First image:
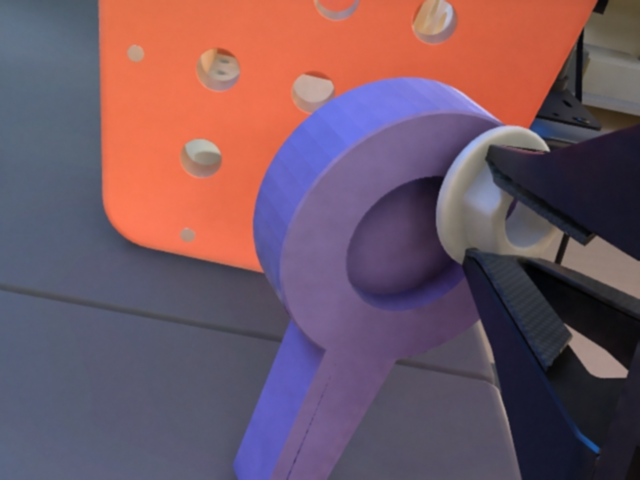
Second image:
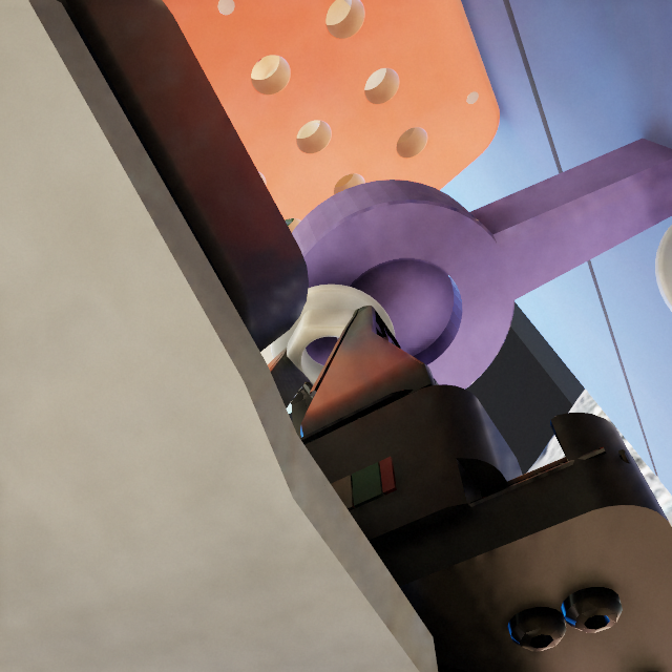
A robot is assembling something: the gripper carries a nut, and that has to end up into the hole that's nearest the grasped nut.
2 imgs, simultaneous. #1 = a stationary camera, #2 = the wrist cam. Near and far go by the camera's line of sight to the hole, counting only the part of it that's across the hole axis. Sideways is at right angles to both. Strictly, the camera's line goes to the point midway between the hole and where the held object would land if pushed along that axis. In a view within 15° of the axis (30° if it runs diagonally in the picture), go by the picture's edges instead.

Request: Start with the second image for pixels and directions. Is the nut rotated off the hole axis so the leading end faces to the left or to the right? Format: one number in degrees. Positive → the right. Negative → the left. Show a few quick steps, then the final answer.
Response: Leading end at (333, 340)
10 mm back along its center line: (330, 358)
If it were straight, that would be at (339, 359)
The difference has a component of 7.4 px to the left
At about 3.94 px/mm, that's 7.4 / 3.94 = 1.9 mm
Its back end leans asin(1.9 / 10) = 11° that way, so its leading end points to the right
Answer: 11

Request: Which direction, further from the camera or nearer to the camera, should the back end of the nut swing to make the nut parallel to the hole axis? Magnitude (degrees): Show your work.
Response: Leading end at (333, 340)
10 mm back along its center line: (330, 358)
If it were straight, that would be at (339, 359)
The difference has a component of 3.6 px nearer to the camera
At about 3.36 px/mm, that's 3.6 / 3.36 = 1.1 mm
Its back end leans asin(1.1 / 10) = 6° that way, so its leading end points further from the camera
Answer: further, 6 deg

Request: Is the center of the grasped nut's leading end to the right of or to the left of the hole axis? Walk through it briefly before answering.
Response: Leading end at (333, 340), hole at (399, 319)
Gap along the axis ≈ 6.8 mm
Pushed straight in, it lands at (329, 328)
Its miss has a component of 68.2 px to the left
Scale that way ≈ 3.61 px/mm
Offset = 68.2 / 3.61 = 18.9 mm
Answer: left
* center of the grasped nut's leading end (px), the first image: (492, 196)
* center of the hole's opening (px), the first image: (418, 246)
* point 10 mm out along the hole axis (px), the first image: (438, 268)
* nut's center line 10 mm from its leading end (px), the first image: (524, 211)
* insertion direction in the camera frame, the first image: [-0.36, -0.50, 0.78]
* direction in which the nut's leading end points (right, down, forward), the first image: [-0.52, -0.35, 0.78]
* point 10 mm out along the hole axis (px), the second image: (408, 336)
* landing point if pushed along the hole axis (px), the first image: (477, 183)
